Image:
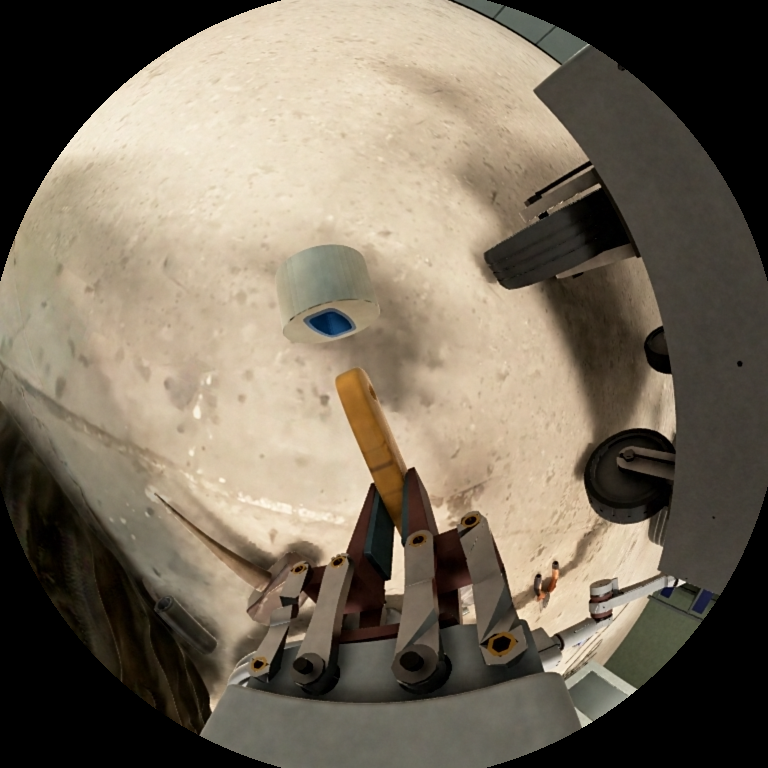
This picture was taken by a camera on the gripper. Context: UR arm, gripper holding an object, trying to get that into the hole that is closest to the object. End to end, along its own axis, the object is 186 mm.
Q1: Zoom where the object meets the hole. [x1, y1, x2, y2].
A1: [260, 210, 590, 540]
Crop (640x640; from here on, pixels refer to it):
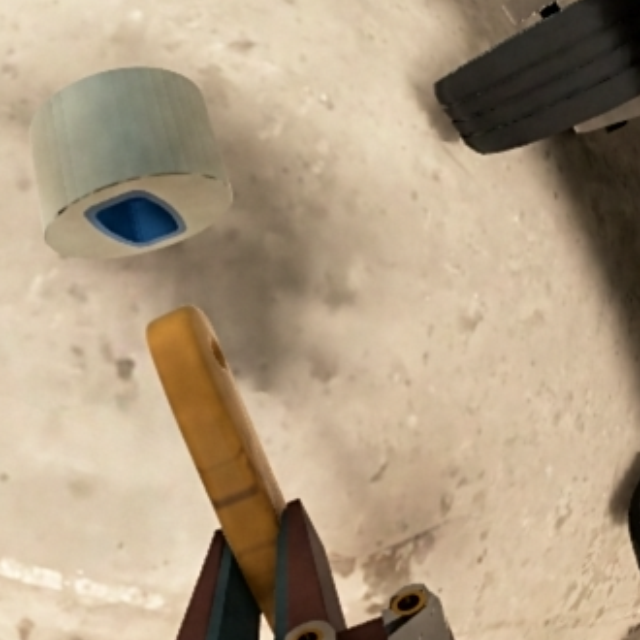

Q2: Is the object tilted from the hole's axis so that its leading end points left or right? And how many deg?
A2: Left, 6.4°

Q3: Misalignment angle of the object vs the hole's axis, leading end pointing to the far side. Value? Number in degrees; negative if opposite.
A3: 7.9

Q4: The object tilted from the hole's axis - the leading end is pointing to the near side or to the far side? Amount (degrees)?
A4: Far side, 7.9°
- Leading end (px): (174, 315)
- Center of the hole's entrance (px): (139, 222)
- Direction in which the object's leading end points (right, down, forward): [-0.38, -0.89, 0.25]
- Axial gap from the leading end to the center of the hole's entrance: 33.7 mm
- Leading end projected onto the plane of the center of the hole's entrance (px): (149, 217)
